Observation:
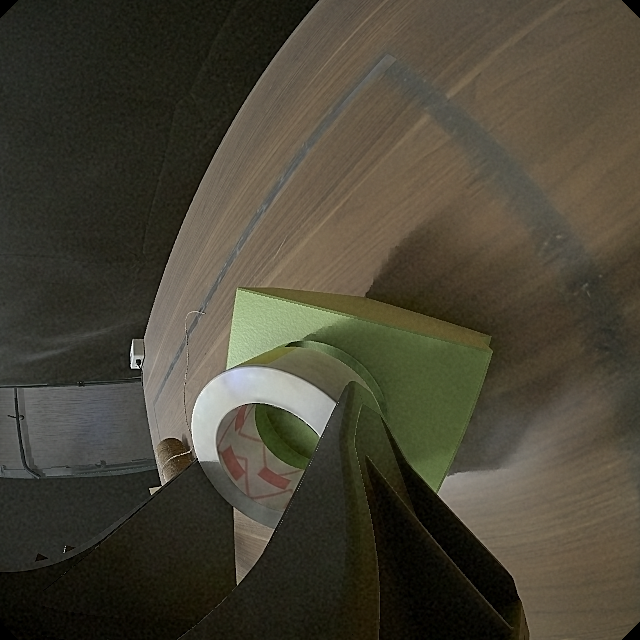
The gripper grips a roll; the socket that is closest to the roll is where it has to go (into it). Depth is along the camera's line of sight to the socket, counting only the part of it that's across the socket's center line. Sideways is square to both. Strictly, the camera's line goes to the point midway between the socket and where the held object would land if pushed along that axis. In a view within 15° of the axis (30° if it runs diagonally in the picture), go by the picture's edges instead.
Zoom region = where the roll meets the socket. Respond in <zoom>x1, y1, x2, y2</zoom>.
<zoom>180, 310, 460, 590</zoom>
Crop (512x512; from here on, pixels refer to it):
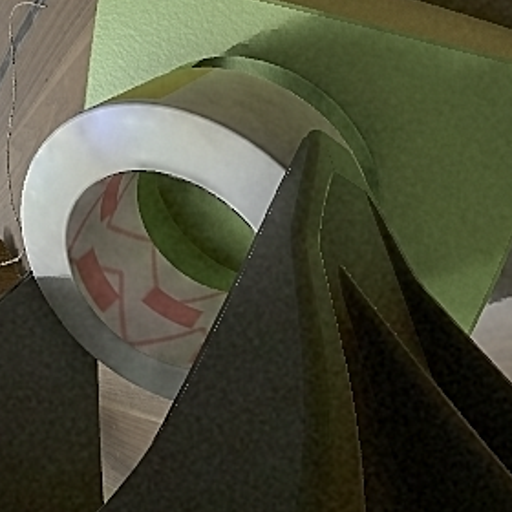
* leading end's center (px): (221, 213)
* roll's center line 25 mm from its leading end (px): (172, 271)
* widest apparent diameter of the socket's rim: 279 px
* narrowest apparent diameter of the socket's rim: 238 px
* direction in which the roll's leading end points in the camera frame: [0.31, -0.12, 0.94]
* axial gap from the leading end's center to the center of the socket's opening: 10.0 mm
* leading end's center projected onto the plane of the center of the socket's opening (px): (238, 196)
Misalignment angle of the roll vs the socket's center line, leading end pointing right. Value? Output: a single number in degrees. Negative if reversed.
-3
